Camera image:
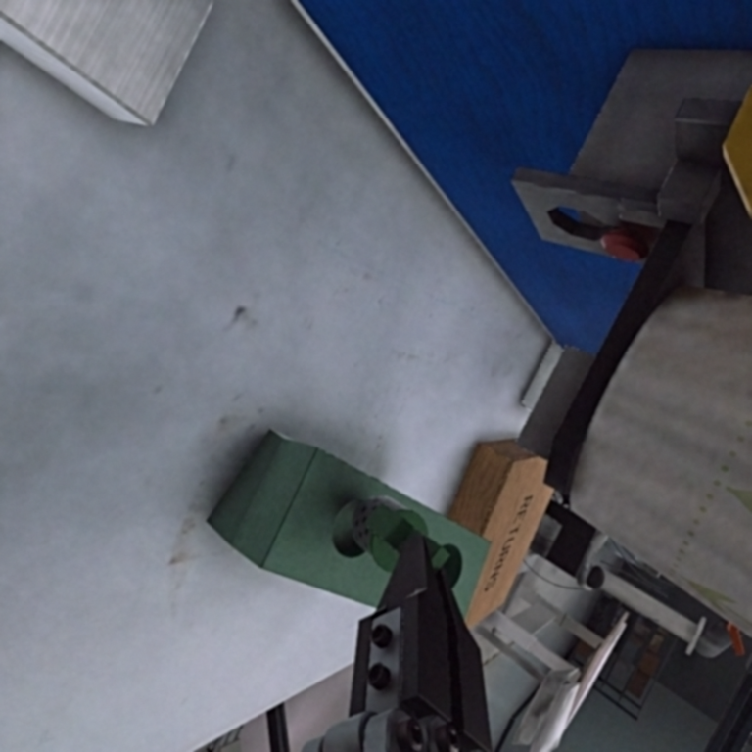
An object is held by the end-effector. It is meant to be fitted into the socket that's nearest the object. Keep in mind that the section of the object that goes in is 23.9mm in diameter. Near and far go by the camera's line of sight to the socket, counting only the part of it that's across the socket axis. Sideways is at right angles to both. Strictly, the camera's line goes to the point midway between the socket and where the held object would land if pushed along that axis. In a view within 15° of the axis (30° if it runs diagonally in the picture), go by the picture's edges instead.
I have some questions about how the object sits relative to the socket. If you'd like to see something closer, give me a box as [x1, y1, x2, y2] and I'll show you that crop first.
[250, 410, 570, 730]
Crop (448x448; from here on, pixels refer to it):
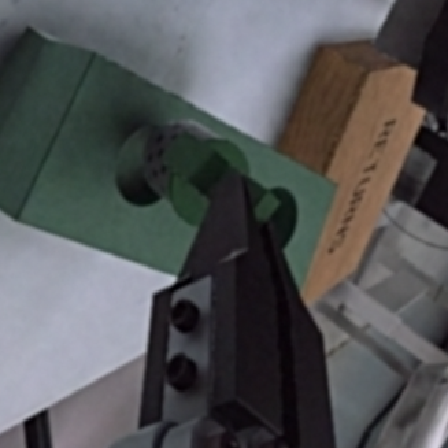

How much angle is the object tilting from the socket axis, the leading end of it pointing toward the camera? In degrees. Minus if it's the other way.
-10.6

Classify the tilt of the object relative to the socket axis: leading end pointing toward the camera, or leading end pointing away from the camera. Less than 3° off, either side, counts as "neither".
Away

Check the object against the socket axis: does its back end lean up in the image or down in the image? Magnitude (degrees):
Down, 7.9°

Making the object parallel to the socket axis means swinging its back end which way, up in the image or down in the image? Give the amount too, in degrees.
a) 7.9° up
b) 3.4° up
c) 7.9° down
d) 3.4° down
a
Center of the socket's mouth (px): (149, 165)
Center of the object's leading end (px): (172, 152)
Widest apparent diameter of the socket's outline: 84 px
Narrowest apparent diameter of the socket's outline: 63 px
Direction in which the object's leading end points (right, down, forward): [-0.41, -0.06, 0.91]
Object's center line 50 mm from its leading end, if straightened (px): (288, 200)
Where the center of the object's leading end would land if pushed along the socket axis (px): (153, 145)
